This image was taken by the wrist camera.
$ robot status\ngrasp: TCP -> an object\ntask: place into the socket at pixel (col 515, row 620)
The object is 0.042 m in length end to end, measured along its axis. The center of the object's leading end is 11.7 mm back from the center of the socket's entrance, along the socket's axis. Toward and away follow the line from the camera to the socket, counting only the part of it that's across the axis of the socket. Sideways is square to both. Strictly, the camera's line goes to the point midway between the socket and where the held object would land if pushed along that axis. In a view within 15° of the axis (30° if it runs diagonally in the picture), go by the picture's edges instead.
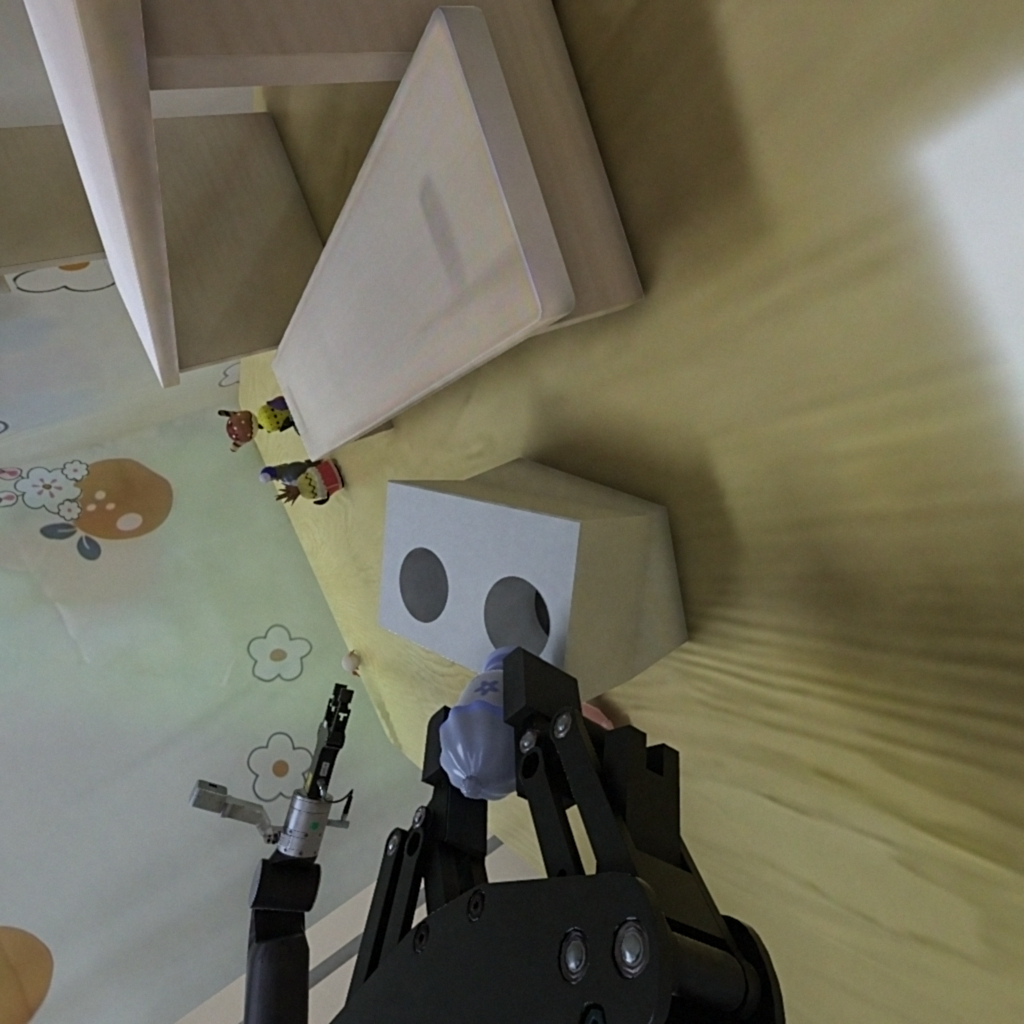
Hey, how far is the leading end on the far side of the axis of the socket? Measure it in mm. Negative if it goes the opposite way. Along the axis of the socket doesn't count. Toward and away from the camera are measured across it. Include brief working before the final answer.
Leading end at (518, 676), socket at (515, 620)
Gap along the axis ≈ 11.7 mm
Pushed straight in, it lands at (544, 666)
Its miss has a component of 14.6 px toward the camera
Scale that way ≈ 2.5 px/mm
Offset = 14.6 / 2.5 = 5.8 mm
So: -5.8

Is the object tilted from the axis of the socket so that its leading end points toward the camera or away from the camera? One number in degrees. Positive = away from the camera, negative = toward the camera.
17

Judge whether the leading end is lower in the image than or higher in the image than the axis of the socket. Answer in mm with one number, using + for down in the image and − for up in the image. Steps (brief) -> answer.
Leading end at (518, 676), socket at (515, 620)
Gap along the axis ≈ 11.7 mm
Pushed straight in, it lands at (544, 666)
Its miss has a component of 52.9 px down in the image
Scale that way ≈ 3.46 px/mm
Offset = 52.9 / 3.46 = 15.3 mm
So: 15.3

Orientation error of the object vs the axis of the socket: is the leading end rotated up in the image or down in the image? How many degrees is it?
26 degrees up
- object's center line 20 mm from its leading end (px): (497, 724)
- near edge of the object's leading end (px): (547, 662)
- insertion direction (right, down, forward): [0.67, -0.04, 0.74]
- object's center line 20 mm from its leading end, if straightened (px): (465, 695)
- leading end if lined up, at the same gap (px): (488, 627)
